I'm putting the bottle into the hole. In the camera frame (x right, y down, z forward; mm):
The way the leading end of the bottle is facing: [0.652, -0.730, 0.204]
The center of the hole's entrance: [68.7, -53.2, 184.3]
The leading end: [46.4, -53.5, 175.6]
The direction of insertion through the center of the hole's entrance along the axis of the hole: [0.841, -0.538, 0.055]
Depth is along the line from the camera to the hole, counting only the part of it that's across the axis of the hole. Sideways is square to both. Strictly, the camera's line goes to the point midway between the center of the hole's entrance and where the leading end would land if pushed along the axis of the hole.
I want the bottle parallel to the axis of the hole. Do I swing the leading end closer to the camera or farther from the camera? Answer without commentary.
closer
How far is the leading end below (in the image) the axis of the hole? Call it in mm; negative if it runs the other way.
-12.8
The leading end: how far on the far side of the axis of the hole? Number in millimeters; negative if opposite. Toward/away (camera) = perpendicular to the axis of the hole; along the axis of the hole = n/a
-6.6
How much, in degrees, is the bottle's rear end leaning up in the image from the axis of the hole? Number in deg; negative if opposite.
-14
